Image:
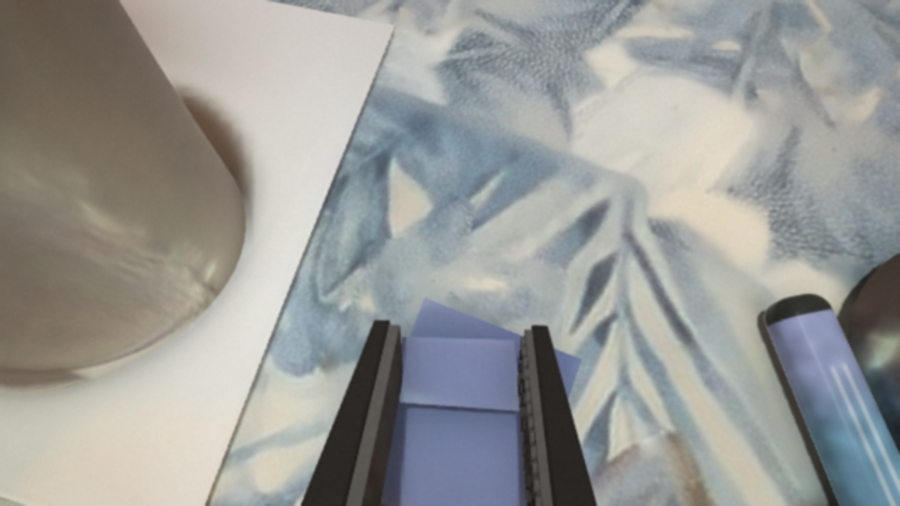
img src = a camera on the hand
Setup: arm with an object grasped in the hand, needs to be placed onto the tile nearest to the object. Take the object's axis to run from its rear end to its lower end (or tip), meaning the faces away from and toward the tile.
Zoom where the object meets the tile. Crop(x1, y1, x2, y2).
crop(220, 76, 650, 506)
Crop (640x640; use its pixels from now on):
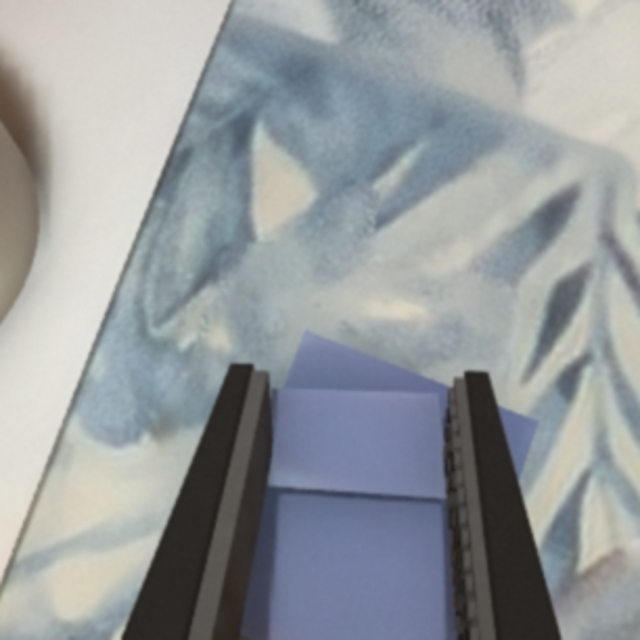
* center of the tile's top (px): (372, 510)
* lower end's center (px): (359, 443)
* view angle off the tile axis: 4°
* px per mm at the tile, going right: 4.8
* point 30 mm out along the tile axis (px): (371, 498)
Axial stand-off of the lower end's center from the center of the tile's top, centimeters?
Can't tell exactly from nearly end-on: probably 0.10 to 1.90 cm. A look from the side would settle it.
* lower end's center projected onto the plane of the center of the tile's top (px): (360, 450)
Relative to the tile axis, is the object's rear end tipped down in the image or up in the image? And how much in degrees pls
Can't tell exactly from this view: probably between 15° up and 18° down. A closer look or another angle would help.
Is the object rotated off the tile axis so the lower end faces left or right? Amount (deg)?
Unclear from this view: probably between 18° left and 17° right. A closer look or another angle would help.
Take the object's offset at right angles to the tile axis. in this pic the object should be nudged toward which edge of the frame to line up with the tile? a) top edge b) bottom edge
b
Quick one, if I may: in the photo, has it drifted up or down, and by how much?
Up, 12.3 mm
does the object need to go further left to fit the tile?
no
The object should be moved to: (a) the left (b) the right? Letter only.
b
